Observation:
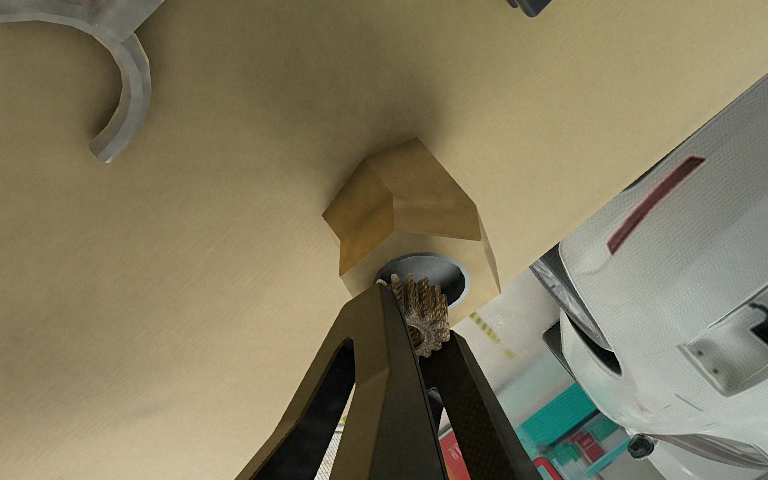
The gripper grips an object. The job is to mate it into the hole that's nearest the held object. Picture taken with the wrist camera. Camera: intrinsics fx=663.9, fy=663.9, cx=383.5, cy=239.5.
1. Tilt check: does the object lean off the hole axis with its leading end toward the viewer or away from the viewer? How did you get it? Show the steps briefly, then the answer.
If it were straight, the object would be seen about 51° from end-on
It's seen about 46° from end-on
Its back end leans 51 - 46 = 5° toward the viewer, so its leading end points away from the viewer
So: away
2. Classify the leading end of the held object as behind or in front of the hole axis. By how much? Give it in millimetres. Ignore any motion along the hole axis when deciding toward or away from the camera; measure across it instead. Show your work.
Leading end at x=404, y=303, hole at x=421, y=285
Gap along the axis ≈ 2.8 mm
Pushed straight in, it lands at x=404, y=295
Its miss has a component of 8.5 px away from the viewer
Scale that way ≈ 2.61 px/mm
Offset = 8.5 / 2.61 = 3.3 mm
So: behind, 3.3 mm
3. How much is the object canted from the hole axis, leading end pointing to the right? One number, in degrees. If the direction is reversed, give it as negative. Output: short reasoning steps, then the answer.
Leading end at x=404, y=303
10 mm back along its center line: x=405, y=334
If it were straight, that would be at x=406, y=336
The difference has a component of 0.4 px to the left
At about 4.23 px/mm, that's 0.4 / 4.23 = 0.1 mm
Its back end leans asin(0.1 / 10) = 1° that way, so its leading end points to the right
So: 1
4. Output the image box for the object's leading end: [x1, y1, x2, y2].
[362, 273, 446, 332]
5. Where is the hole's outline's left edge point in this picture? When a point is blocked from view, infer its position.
x=377, y=288
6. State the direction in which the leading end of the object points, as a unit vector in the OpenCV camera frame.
[0.00, -0.64, 0.76]
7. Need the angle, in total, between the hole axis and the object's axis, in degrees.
5 degrees
